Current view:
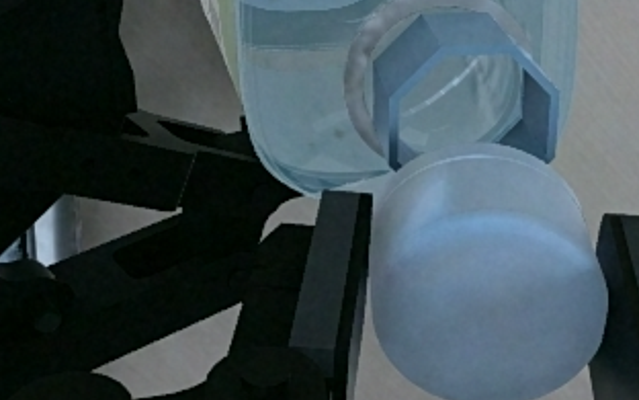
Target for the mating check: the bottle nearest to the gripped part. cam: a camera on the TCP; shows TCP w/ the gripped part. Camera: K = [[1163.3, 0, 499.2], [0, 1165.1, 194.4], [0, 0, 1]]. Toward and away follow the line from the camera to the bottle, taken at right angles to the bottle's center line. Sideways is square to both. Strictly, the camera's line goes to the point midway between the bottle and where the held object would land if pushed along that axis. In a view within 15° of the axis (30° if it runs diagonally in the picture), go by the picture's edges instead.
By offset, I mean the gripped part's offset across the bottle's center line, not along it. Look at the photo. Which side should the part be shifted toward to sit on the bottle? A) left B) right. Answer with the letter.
B
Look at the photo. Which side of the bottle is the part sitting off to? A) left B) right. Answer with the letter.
A
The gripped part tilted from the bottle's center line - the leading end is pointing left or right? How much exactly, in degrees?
right, 13°
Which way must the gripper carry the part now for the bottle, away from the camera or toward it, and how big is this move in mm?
Toward the camera, 12 mm.
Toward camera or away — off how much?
12 mm away from the camera.
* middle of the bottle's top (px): x=473, y=129
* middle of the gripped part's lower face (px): x=476, y=238
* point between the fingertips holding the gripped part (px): x=482, y=283
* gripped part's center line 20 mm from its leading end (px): x=478, y=319
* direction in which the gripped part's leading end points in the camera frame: [-0.03, -0.50, 0.86]
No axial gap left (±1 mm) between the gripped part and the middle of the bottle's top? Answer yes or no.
no
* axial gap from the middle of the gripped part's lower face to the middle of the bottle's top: 0.009 m
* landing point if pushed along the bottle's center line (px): x=464, y=212
